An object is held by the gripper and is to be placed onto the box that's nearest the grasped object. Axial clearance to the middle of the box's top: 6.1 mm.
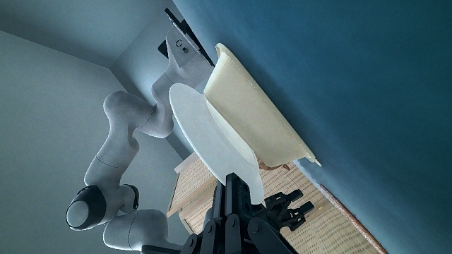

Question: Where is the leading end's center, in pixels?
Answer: (232, 129)
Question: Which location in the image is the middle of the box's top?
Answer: (236, 127)
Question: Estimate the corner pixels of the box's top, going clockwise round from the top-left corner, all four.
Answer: (201, 94), (209, 93), (258, 148), (270, 170)
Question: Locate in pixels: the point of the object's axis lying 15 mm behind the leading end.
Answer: (225, 135)
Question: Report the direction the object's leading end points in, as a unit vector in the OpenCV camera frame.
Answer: [0.78, -0.59, -0.21]
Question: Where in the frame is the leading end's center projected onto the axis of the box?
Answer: (233, 130)
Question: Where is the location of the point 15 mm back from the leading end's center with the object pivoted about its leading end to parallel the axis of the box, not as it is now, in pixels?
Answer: (225, 135)
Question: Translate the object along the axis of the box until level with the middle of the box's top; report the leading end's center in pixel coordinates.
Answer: (235, 127)
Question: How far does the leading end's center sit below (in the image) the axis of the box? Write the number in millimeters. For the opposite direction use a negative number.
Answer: -1
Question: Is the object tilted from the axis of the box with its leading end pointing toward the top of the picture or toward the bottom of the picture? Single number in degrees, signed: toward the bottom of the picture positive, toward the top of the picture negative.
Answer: 4
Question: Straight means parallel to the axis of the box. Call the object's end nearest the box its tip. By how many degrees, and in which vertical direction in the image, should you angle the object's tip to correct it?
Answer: 4° up
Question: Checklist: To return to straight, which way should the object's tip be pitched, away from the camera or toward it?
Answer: The tip should be pitched 3° away from the camera.
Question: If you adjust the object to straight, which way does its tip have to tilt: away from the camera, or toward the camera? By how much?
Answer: Away from the camera, 3 degrees
